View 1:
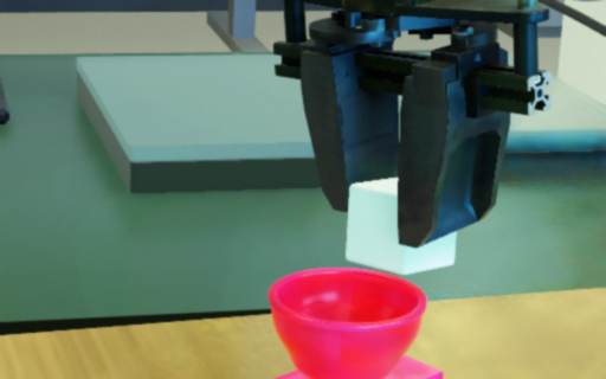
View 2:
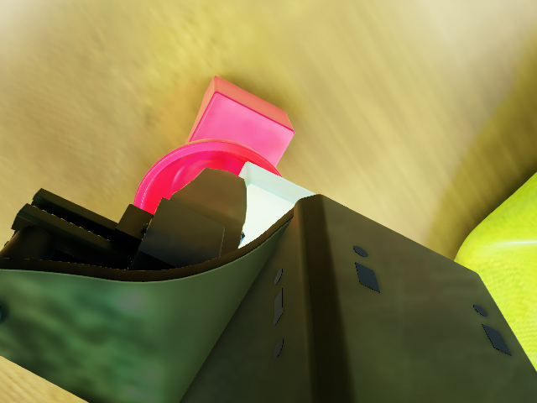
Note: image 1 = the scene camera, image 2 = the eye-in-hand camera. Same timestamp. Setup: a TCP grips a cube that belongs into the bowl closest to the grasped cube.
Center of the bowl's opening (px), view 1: [347, 295]
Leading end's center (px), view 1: [399, 263]
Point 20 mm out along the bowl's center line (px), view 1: [351, 231]
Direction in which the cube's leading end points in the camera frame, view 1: [-0.05, 0.98, 0.18]
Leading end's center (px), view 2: [264, 215]
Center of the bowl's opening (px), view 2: [214, 219]
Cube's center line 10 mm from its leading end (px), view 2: [266, 227]
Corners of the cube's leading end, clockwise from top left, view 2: [246, 159], [321, 195], [281, 268], [208, 235]
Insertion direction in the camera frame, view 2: [-0.09, -0.40, 0.91]
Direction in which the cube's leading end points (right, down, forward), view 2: [-0.06, -0.28, 0.96]
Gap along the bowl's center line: 10.4 mm
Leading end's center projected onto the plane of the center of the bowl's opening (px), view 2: [261, 200]
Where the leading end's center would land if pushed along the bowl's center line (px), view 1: [397, 295]
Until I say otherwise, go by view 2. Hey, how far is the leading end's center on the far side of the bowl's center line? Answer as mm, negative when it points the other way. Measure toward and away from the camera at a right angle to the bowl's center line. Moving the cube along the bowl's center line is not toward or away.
-4.4
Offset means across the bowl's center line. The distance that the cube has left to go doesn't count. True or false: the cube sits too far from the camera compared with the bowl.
False
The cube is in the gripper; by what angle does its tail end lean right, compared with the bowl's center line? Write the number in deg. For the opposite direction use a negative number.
-1
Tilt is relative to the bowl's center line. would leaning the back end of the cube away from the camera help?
yes
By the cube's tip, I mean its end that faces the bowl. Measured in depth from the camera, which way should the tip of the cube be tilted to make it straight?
Toward the camera
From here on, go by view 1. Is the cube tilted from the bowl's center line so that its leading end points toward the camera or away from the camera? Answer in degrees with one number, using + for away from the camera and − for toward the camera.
-7
